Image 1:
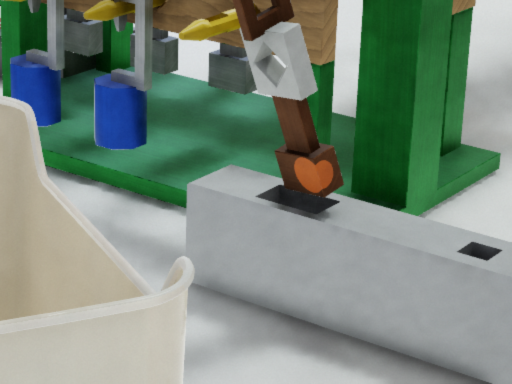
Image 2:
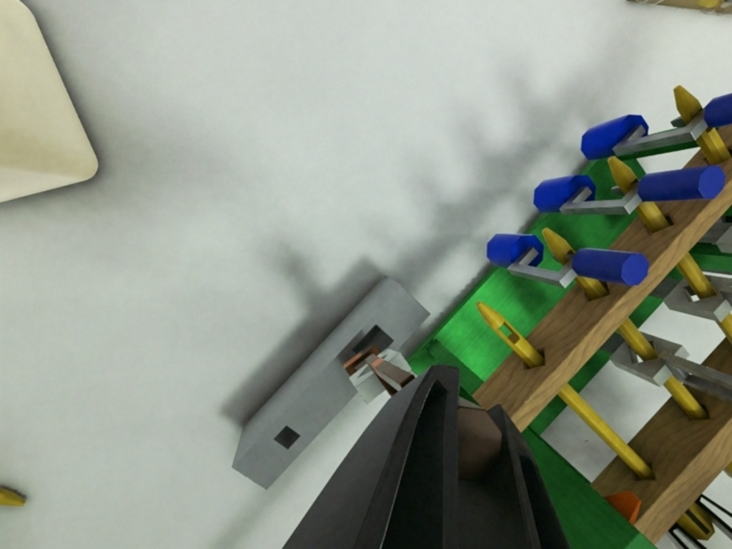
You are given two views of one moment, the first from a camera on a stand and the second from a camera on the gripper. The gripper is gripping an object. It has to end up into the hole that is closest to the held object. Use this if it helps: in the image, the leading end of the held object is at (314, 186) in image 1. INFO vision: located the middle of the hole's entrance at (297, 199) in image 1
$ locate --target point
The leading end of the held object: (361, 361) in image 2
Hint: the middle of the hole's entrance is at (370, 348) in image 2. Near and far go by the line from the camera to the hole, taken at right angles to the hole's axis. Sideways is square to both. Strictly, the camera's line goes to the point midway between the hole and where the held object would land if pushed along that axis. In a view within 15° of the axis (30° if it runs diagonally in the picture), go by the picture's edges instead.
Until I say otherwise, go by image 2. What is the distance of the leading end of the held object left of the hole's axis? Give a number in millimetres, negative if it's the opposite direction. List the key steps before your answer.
Leading end at (361, 361), hole at (370, 348)
Gap along the axis ≈ 6.8 mm
Pushed straight in, it lands at (359, 356)
Its miss has a component of 12.6 px left
Scale that way ≈ 1.73 px/mm
Offset = 12.6 / 1.73 = 7.3 mm
Answer: 7.3
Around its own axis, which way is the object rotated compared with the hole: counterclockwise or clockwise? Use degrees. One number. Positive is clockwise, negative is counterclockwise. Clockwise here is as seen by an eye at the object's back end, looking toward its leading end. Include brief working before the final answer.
Across its leading end, its midline runs from (347, 372) to (376, 350)
Matched to the hole, that would run from (350, 375) to (373, 347)
So it's rolled about 13° clockwise
Answer: 13
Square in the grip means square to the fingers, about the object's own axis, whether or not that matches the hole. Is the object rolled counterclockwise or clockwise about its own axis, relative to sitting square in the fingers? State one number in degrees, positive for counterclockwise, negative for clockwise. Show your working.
Across its leading end, its midline runs from (347, 372) to (376, 350)
Square in the fingers, that would run from (350, 375) to (373, 347)
So it's rolled about 13° clockwise
Answer: -13
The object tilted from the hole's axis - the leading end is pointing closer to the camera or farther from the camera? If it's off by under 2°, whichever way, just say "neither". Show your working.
If it were straight, the object would be seen about 26° from end-on
It's seen about 10° from end-on
Its back end leans 26 - 10 = 16° closer to the camera, so its leading end points farther from the camera
Answer: Farther
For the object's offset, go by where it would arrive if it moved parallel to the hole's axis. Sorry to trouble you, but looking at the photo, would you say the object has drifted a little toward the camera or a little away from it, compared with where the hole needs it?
away
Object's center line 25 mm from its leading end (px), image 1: (296, 121)
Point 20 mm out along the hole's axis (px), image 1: (300, 144)
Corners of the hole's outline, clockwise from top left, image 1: (254, 196), (279, 184), (340, 201), (316, 214)
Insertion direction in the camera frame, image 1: [-0.04, 0.93, 0.36]
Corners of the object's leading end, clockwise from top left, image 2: (342, 365), (370, 343), (381, 357), (352, 379)
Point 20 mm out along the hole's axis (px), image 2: (377, 362)
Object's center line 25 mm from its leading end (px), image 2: (369, 366)
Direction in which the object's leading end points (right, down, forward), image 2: [-0.15, 0.15, 0.98]
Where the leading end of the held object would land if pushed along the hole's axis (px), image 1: (313, 205)
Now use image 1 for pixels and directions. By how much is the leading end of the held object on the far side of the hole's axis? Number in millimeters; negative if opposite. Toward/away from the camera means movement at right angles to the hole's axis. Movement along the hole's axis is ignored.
-5.0
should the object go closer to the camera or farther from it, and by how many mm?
farther from the camera, 5.0 mm
